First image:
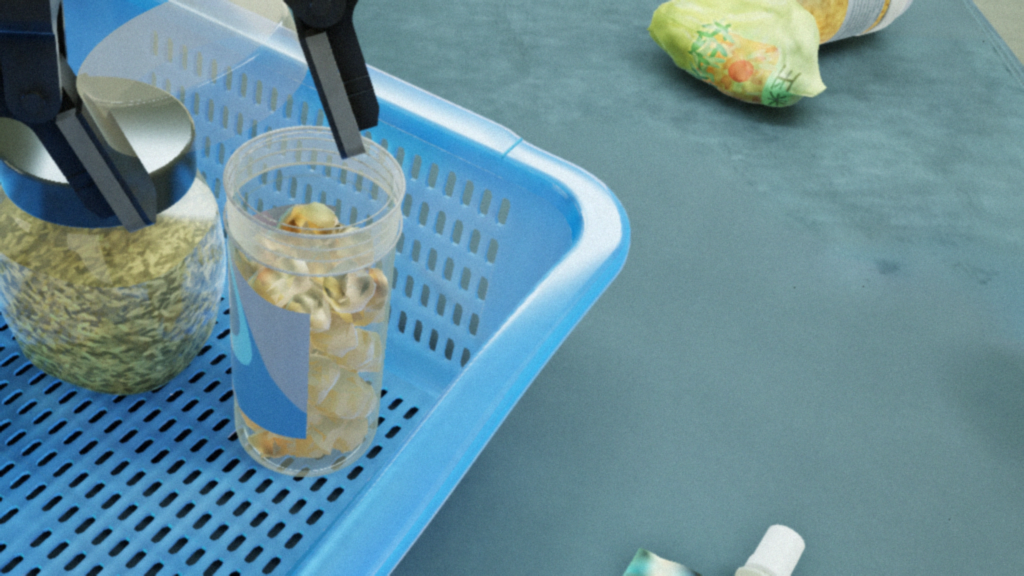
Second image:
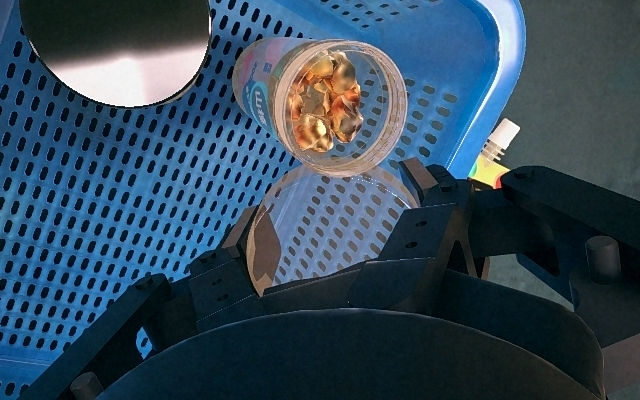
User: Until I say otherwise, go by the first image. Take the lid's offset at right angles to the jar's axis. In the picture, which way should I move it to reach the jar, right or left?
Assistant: right
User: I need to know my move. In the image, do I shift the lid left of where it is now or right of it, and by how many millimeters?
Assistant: Right of it, 29.6 mm
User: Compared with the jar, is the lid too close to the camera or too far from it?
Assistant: Too close
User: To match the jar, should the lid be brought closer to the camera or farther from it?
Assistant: Farther
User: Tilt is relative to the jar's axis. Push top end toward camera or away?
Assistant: toward
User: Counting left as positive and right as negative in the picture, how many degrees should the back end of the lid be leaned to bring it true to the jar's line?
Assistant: -22°
